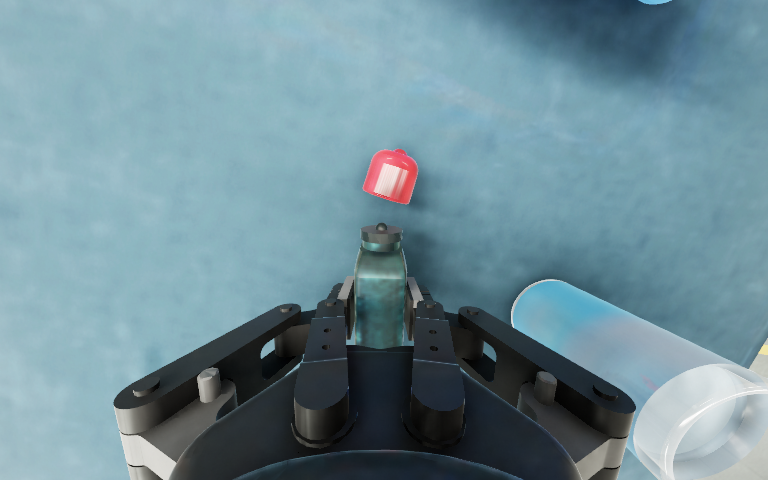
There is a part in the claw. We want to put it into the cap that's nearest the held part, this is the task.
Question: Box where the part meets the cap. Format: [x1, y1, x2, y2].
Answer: [250, 130, 470, 350]
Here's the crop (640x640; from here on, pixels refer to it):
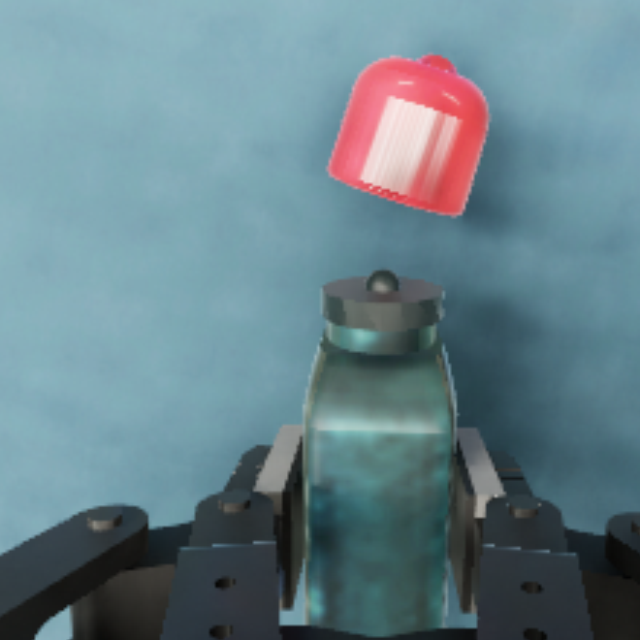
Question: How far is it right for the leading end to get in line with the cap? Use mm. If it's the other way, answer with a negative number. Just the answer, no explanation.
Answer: -2.3
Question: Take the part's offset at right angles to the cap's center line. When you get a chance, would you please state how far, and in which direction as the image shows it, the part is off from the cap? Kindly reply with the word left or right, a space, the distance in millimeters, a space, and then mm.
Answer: right 2.3 mm
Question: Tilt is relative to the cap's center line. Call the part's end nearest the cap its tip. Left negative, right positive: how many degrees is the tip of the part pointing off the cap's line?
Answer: -16°
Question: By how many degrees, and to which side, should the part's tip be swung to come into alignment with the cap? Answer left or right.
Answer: 16 degrees, right
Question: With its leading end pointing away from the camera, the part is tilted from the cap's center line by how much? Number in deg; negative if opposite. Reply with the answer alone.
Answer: -2
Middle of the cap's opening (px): (394, 195)
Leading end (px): (383, 268)
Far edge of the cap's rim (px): (396, 191)
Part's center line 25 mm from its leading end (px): (380, 391)
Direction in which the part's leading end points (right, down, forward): [0.02, -0.96, -0.27]
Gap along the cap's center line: 13.1 mm
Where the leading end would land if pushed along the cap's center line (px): (404, 203)
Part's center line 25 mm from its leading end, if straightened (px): (346, 386)
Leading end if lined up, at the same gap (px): (375, 256)
